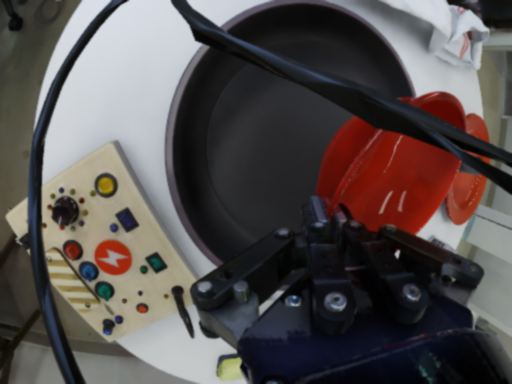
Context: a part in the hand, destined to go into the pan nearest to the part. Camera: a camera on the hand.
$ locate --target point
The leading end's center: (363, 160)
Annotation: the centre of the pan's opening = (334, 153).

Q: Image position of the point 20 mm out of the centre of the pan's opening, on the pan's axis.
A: (346, 156)
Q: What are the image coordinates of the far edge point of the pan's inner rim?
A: (415, 174)
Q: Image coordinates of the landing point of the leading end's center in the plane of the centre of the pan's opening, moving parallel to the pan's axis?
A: (337, 154)
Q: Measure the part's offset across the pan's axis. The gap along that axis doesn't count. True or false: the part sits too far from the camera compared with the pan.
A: True
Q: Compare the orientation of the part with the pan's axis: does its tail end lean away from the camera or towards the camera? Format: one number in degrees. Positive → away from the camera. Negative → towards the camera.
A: 7
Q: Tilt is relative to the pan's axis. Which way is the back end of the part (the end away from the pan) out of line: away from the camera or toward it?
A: Away from the camera
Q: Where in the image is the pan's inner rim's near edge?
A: (175, 124)
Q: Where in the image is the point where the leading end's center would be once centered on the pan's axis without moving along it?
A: (360, 159)
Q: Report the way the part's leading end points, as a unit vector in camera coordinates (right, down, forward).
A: [-0.37, -0.56, 0.74]
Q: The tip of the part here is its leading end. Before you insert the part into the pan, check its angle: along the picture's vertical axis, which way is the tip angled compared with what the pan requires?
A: Up
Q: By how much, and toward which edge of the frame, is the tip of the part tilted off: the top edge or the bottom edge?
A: 19° toward the top edge
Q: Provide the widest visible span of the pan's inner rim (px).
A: 284
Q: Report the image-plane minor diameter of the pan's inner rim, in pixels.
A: 244
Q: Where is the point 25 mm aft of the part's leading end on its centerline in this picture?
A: (382, 175)
